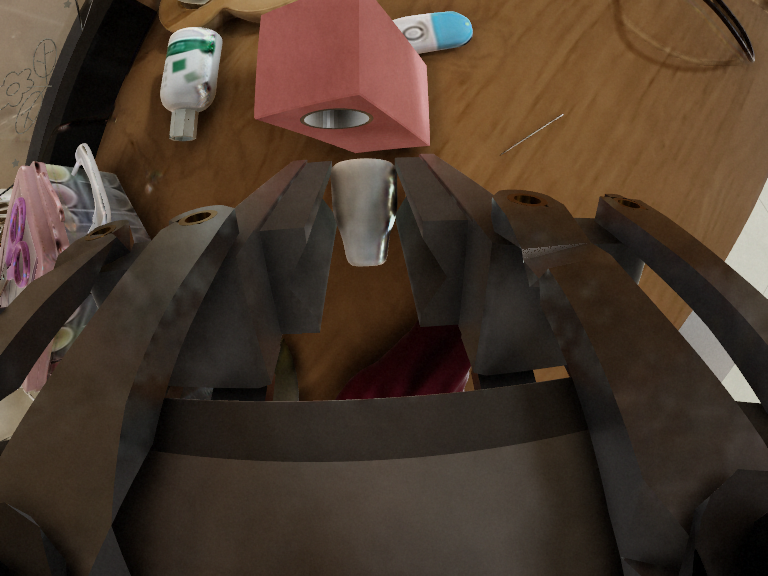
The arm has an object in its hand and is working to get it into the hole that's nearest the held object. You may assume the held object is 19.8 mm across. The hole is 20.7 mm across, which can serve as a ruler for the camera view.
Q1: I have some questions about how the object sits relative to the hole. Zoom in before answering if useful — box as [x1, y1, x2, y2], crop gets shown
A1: [230, 40, 530, 340]
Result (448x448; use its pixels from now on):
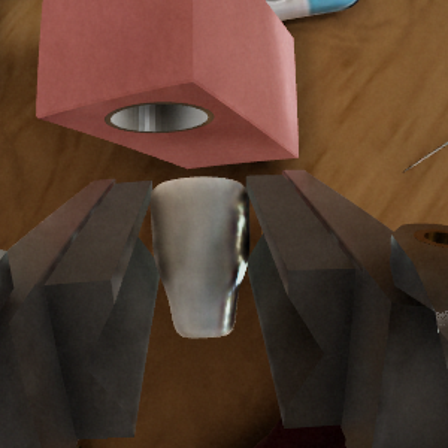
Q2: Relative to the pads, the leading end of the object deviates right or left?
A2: Right
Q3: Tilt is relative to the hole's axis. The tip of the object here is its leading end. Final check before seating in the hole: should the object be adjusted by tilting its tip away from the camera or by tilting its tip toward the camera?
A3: It should be adjusted by tilting its tip 4° toward the camera.
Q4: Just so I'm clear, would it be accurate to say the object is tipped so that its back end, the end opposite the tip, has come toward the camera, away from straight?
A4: Yes
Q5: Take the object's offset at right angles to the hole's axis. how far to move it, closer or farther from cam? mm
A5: farther, 6.3 mm
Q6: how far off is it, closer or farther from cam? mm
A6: closer, 6.3 mm
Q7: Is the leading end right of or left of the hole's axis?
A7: Right
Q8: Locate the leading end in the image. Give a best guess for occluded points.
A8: [199, 186]
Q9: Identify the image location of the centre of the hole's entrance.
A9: [159, 118]
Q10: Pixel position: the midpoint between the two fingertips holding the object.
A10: [201, 229]
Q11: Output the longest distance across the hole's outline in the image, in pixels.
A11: 97 px
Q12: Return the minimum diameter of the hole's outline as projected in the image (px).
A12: 27 px
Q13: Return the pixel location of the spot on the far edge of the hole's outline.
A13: [161, 131]
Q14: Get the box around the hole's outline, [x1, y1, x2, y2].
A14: [110, 104, 207, 131]
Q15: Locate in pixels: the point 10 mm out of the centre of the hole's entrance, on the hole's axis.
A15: [159, 163]
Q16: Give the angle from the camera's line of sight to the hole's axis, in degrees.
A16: 73°
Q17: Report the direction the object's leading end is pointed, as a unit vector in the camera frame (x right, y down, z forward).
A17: [-0.02, -0.99, -0.10]
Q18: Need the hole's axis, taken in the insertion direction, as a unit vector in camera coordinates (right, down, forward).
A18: [-0.02, -0.99, -0.17]
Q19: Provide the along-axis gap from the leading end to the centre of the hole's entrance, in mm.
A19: 16.5 mm
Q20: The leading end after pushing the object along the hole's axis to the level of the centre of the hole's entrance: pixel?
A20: [197, 109]
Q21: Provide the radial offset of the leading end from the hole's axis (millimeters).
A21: 10.2 mm
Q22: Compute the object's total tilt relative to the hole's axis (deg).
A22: 4°
